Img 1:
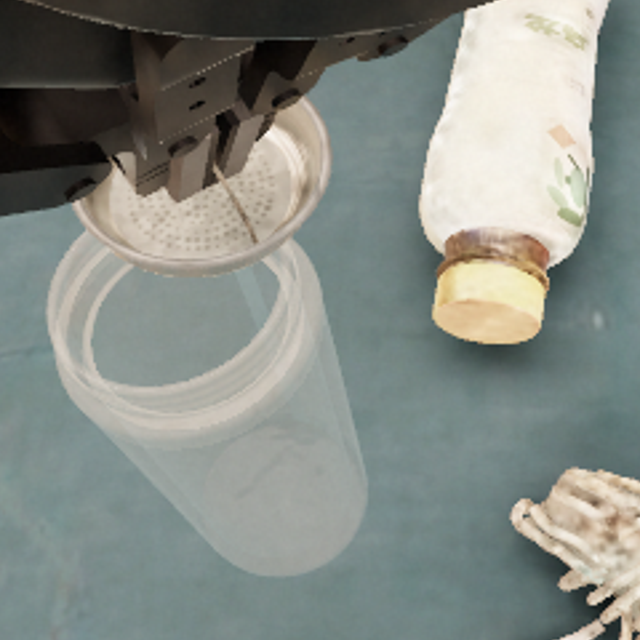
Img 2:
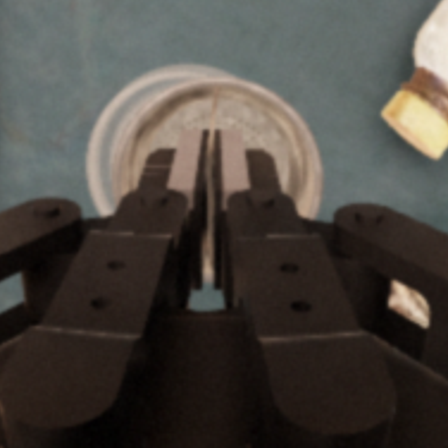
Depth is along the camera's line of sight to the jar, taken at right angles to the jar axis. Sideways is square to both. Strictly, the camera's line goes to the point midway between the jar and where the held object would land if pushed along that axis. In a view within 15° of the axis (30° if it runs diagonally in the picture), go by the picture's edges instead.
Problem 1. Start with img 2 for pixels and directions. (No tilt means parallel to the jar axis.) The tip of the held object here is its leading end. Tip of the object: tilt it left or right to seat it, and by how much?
Right by 6.2°

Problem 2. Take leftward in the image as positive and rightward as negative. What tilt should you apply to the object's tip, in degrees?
-6.2°

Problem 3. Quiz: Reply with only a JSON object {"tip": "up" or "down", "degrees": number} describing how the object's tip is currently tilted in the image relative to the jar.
{"tip": "up", "degrees": 9.3}

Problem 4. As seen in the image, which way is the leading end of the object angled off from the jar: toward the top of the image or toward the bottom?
top

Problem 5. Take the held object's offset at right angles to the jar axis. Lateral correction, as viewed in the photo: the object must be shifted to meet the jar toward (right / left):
Left

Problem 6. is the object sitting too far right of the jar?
yes

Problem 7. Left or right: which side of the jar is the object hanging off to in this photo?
right
